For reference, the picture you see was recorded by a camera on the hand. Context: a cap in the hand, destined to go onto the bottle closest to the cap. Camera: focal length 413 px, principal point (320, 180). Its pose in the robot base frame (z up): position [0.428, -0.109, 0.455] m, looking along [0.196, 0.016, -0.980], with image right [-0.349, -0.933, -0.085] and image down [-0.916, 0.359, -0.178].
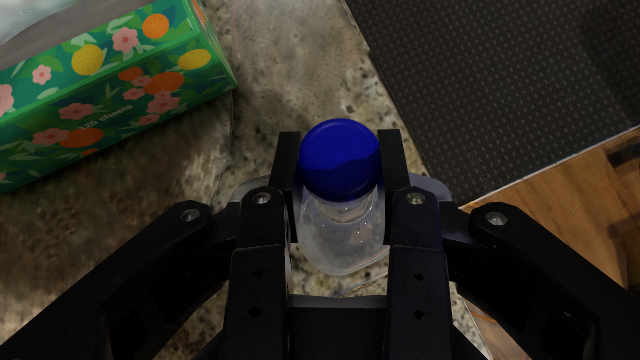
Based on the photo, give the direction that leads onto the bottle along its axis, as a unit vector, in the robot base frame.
[0.00, 0.00, -1.00]
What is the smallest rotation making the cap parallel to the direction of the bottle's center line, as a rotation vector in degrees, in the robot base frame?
[-1, 1, 0]
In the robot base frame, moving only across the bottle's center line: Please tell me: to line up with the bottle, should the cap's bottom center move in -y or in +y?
+y
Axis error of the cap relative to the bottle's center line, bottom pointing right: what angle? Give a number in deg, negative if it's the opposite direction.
-1
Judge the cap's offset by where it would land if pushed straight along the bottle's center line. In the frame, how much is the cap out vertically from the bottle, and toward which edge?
6 mm, toward the top edge
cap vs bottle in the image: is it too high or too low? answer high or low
high
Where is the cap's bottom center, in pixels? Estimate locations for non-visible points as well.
(340, 169)
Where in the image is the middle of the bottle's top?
(342, 187)
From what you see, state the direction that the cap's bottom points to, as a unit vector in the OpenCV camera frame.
[0.06, 0.18, 0.98]
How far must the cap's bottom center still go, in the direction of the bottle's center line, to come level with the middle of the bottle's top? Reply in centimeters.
Can't tell exactly when looking along the axis: probably 0.4 to 2.1 cm. A side view would help.
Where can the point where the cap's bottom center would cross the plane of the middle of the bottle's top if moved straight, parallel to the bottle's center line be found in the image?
(340, 173)
